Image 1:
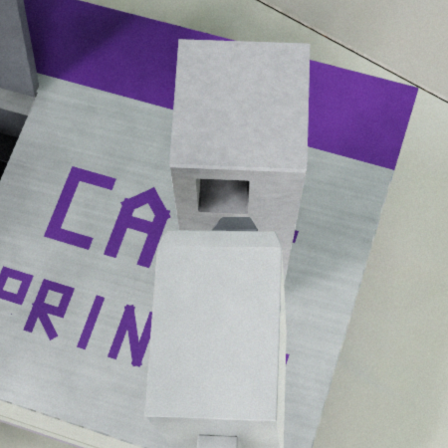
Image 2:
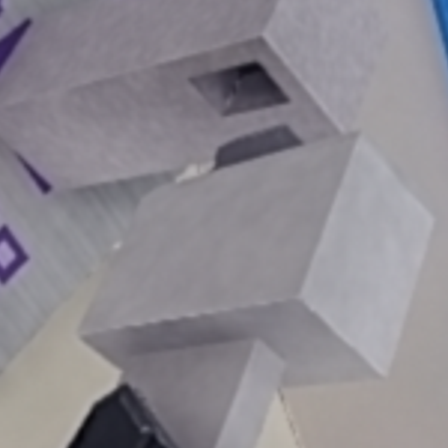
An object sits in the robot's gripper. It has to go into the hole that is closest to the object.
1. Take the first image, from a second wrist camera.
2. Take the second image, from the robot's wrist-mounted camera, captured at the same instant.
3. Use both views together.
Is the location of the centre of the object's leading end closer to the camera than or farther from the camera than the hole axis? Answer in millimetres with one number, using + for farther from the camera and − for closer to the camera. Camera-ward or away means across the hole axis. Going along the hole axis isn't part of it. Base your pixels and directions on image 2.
-5.0
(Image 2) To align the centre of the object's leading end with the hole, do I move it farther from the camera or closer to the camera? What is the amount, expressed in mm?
farther, 5.0 mm
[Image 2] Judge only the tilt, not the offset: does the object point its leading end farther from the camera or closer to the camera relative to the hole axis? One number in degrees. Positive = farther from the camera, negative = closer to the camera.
1
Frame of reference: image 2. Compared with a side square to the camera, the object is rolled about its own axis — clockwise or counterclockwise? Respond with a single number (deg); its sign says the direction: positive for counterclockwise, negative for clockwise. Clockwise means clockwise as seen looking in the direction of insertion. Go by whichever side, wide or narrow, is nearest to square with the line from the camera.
-35
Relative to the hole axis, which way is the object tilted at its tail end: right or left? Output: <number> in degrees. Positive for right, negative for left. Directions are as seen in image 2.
1
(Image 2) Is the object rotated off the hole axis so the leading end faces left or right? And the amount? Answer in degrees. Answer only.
left, 1°
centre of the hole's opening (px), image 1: (222, 197)
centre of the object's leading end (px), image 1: (238, 228)
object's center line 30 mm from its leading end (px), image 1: (230, 389)
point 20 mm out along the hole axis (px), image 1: (217, 294)
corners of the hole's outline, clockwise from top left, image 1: (195, 178), (249, 180), (247, 214), (198, 212)
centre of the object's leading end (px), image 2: (269, 139)
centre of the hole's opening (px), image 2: (238, 90)
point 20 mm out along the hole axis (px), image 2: (194, 182)
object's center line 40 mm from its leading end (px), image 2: (178, 355)
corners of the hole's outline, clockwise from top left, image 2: (186, 78), (257, 60), (292, 102), (221, 117)
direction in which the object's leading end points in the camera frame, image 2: [0.32, -0.75, 0.57]
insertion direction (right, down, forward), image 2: [0.34, -0.75, 0.56]
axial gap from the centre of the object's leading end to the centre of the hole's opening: 9.9 mm
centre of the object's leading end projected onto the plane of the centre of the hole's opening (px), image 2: (290, 94)
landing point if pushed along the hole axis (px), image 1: (240, 178)
